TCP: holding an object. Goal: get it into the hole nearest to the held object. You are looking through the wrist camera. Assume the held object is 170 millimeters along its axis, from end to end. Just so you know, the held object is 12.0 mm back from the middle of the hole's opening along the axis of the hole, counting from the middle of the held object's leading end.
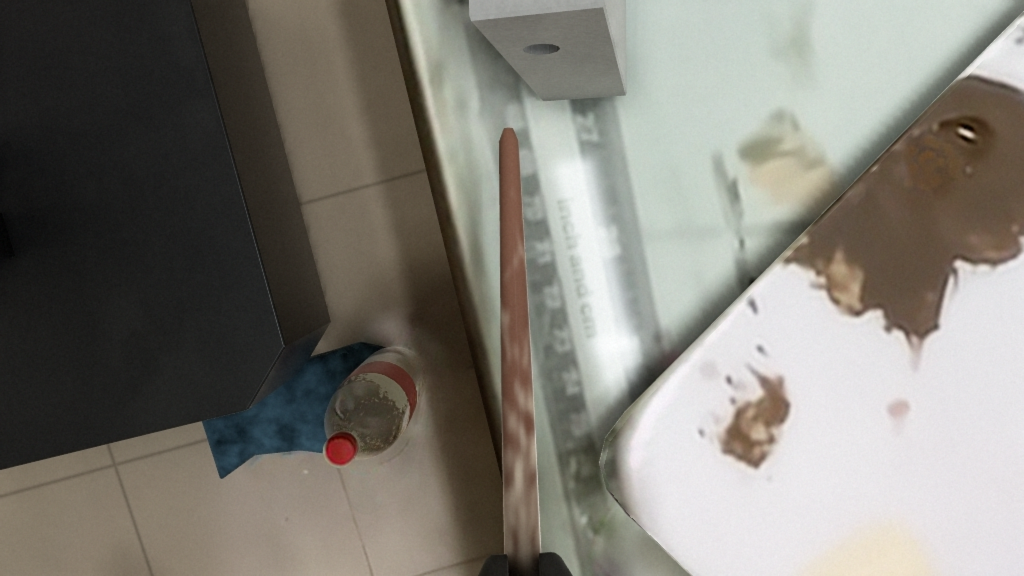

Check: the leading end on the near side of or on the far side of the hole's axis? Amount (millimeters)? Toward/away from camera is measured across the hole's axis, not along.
0.8 mm to the far side
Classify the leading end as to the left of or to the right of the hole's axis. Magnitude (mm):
5.5 mm left
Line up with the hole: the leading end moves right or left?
right
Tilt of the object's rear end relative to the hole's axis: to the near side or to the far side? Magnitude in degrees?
3.9° to the near side
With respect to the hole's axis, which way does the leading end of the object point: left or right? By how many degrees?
0.8° left
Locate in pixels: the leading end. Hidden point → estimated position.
x=508, y=128
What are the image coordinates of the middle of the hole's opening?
x=541, y=49
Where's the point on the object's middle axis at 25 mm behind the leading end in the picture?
x=513, y=284
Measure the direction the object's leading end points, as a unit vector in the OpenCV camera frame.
[-0.03, -1.00, -0.01]
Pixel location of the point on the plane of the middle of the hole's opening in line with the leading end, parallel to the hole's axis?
x=506, y=51
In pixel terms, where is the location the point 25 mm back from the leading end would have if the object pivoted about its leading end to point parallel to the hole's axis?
x=511, y=283
